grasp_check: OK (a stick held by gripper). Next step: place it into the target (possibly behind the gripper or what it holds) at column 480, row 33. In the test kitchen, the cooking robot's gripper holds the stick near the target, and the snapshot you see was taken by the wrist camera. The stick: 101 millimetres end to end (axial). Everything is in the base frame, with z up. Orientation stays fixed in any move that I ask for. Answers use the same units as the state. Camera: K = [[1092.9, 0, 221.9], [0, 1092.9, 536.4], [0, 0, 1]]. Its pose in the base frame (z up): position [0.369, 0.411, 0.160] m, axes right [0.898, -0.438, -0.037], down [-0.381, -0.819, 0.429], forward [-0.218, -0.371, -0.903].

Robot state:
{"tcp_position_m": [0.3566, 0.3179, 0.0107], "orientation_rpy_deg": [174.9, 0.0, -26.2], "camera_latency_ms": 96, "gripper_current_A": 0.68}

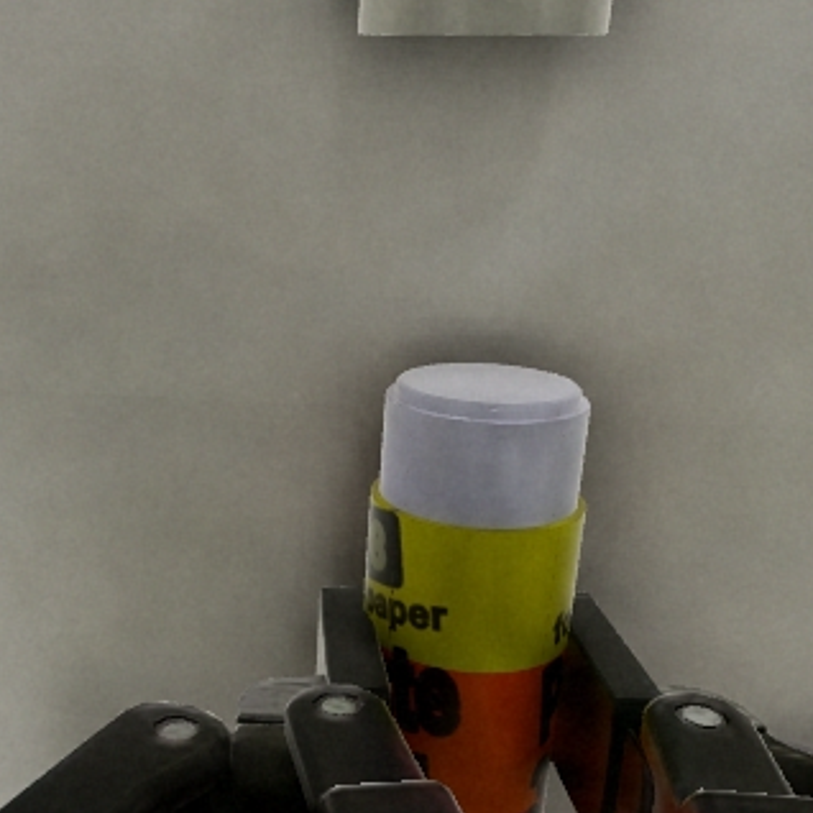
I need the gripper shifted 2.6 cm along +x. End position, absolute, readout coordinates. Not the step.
[0.3826, 0.3179, 0.0107]
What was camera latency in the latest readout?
96 ms
